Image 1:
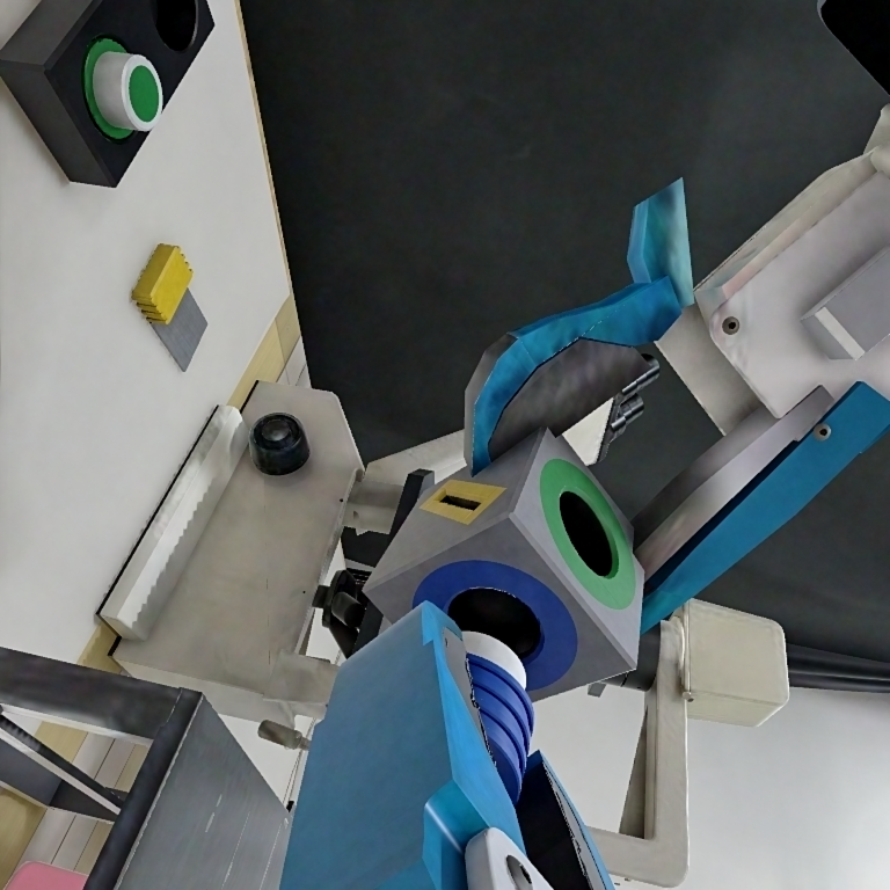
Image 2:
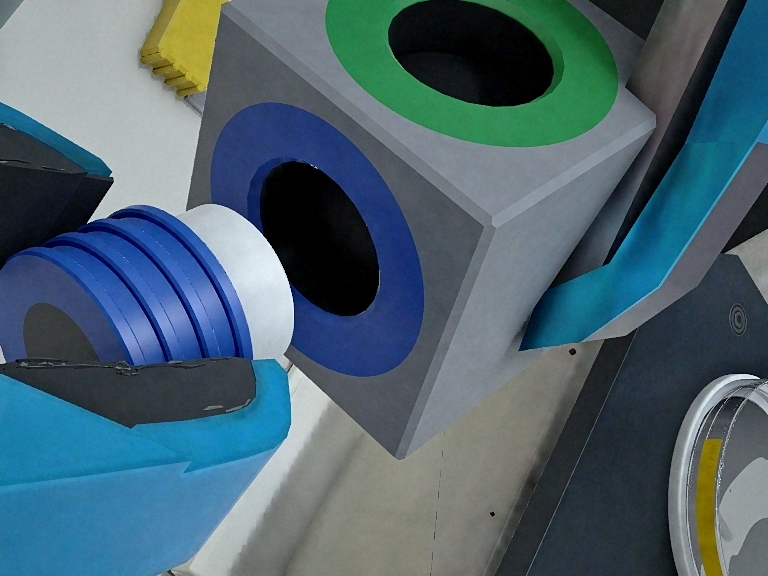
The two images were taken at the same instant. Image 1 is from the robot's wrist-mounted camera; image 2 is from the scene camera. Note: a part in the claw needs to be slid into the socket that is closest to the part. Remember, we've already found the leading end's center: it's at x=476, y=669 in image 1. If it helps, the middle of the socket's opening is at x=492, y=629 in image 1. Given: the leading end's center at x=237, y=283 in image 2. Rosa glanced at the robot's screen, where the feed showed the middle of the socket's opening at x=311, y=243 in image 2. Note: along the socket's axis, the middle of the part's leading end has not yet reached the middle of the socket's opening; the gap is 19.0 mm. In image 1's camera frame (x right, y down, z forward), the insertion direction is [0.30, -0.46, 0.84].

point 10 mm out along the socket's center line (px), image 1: x=484, y=650
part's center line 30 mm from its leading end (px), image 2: x=108, y=347
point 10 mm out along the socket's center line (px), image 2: x=274, y=264
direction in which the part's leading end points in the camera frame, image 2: [0.68, -0.37, 0.63]
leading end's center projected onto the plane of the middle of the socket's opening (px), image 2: x=309, y=241
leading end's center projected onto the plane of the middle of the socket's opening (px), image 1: x=491, y=628
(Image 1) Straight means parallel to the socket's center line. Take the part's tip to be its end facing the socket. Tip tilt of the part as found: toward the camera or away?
As found, the tip is tilted 3° away from the camera.
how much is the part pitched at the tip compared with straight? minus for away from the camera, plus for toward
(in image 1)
-3°
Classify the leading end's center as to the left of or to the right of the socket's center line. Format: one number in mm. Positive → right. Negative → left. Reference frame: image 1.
-0.3
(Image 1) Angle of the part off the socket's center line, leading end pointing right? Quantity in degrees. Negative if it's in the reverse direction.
-1
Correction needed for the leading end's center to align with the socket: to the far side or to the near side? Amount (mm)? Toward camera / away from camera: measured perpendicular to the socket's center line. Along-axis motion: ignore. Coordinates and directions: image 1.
far side, 0.3 mm
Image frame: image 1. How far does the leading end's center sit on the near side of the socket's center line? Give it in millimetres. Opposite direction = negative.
0.3
